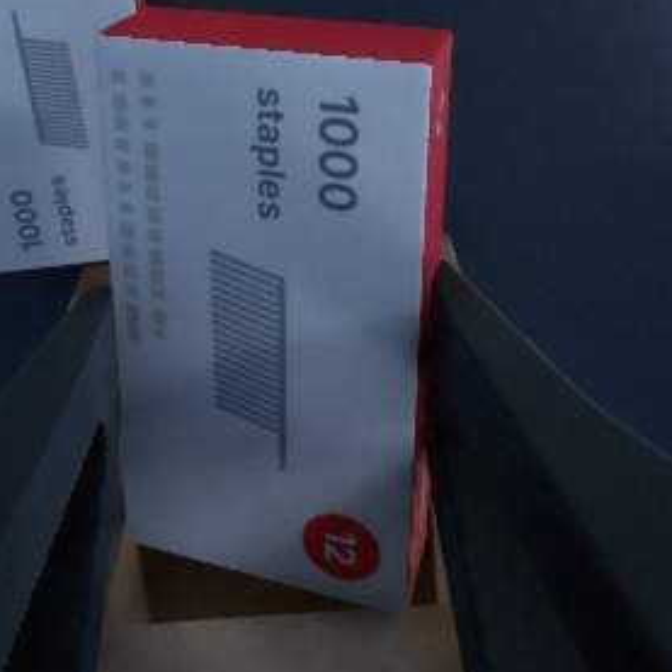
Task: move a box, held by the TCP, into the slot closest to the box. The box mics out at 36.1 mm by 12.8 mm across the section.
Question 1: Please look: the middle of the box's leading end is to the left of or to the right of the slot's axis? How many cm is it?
0.0 cm
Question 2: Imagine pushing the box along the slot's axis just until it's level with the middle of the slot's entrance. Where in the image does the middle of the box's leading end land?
(278, 552)
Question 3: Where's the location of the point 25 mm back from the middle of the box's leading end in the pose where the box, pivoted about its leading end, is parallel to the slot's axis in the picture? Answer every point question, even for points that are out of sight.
(253, 377)
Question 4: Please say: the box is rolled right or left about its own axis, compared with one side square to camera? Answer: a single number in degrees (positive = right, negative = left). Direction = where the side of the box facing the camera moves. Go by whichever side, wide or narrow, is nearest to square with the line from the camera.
-19
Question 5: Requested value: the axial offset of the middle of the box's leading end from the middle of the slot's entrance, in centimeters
0.2
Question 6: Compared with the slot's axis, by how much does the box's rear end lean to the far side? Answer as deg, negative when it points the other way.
1
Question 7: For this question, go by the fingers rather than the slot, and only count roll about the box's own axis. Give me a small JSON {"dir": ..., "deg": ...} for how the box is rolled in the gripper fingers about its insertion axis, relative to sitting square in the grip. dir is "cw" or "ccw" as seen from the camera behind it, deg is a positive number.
{"dir": "cw", "deg": 20}
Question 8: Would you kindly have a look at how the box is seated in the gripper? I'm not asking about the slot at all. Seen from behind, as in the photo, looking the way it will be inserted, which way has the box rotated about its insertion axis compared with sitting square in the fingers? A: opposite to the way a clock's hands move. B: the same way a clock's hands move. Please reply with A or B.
B
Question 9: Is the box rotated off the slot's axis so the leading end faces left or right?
Left
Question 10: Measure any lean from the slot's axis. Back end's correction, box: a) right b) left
b
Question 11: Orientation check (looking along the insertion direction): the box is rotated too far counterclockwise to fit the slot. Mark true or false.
False
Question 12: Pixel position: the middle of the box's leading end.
(276, 540)
